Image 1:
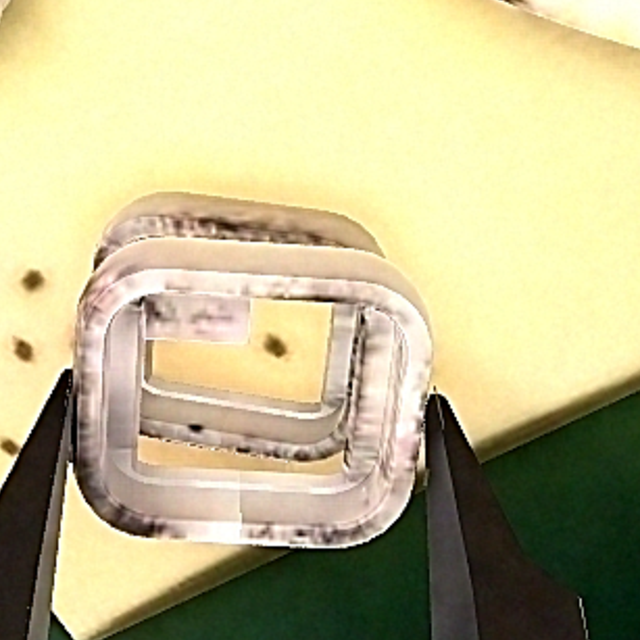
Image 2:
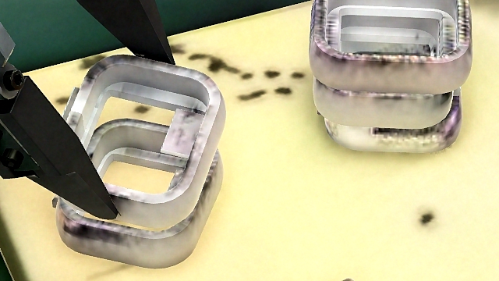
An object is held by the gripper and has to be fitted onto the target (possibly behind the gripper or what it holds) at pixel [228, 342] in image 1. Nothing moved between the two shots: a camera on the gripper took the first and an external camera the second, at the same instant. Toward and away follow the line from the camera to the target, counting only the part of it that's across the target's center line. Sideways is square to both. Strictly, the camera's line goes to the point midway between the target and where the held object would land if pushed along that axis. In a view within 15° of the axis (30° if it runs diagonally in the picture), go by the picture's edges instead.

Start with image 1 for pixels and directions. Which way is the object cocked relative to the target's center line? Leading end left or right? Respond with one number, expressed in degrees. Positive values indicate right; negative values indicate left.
-11
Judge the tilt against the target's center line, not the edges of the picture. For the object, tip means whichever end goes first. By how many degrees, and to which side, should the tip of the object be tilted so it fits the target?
11° to the right
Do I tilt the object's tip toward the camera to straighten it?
Yes.
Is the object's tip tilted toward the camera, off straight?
No.
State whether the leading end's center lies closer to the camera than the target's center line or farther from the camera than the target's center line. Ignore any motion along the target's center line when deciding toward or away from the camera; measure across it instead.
closer
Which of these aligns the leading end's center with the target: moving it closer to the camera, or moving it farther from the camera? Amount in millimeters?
farther, 5 mm
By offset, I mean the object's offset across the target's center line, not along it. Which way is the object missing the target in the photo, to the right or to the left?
It's missing it to the right.
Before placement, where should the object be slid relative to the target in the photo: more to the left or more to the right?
It should be slid more to the left.
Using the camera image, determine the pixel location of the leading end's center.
x=247, y=379
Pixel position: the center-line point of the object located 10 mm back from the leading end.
x=250, y=409
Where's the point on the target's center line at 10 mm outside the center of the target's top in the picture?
x=216, y=369
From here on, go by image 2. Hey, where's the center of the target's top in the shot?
x=139, y=176
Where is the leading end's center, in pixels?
x=140, y=149
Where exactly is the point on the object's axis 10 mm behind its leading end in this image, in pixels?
x=138, y=130
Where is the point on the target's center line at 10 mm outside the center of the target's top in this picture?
x=138, y=152
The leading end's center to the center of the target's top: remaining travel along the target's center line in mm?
18 mm
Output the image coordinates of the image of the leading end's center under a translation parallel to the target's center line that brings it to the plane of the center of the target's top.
x=142, y=192
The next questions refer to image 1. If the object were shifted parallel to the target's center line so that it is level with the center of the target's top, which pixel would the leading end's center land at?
x=267, y=331
